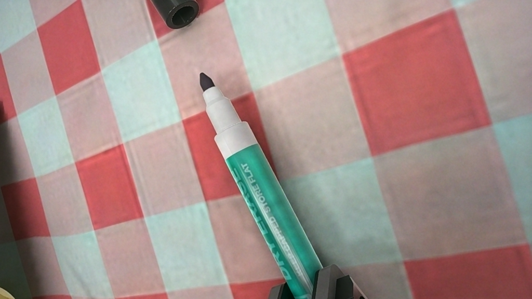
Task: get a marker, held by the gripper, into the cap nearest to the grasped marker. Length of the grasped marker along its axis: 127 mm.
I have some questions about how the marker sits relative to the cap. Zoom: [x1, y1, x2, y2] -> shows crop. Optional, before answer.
[130, 0, 300, 170]
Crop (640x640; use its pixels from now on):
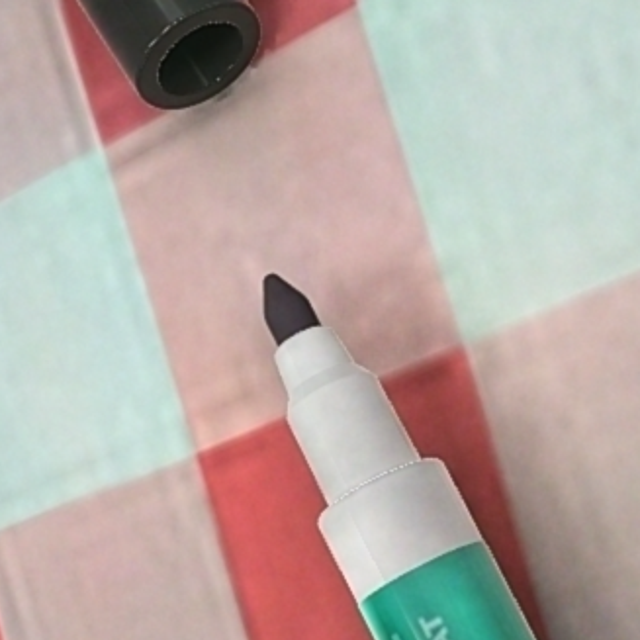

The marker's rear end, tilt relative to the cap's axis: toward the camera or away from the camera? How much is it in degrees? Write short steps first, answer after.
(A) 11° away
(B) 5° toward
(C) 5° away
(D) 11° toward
If it were straight, the marker would be seen about 65° from end-on
It's seen about 70° from end-on
Its rear end leans 70 - 65 = 5° away from the camera, so its leading end points toward the camera
=> C

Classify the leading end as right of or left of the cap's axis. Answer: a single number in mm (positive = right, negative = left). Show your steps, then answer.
Leading end at [268, 275], cap at [201, 59]
Gap along the axis ≈ 28.7 mm
Pushed straight in, it lands at [130, 75]
Its miss has a component of 66.9 px left
Scale that way ≈ 8.88 px/mm
Offset = 66.9 / 8.88 = 7.5 mm
=> -7.5

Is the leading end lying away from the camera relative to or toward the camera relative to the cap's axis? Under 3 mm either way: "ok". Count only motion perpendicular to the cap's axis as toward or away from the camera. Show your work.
Leading end at [268, 275], cap at [201, 59]
Gap along the axis ≈ 28.7 mm
Pushed straight in, it lands at [130, 75]
Its miss has a component of 27.9 px toward the camera
Scale that way ≈ 5.21 px/mm
Offset = 27.9 / 5.21 = 5.4 mm
=> Toward

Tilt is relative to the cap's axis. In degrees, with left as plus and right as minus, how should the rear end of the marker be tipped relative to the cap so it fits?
-7°

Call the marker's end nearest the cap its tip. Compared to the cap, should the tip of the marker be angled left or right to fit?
Left.

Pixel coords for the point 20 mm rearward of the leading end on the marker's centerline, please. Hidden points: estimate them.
[352, 438]

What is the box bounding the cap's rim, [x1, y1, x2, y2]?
[158, 23, 242, 95]

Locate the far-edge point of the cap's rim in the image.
[215, 82]

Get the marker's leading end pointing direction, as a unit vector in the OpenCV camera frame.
[-0.46, -0.88, 0.10]

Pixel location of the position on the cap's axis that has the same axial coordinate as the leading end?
[337, 253]
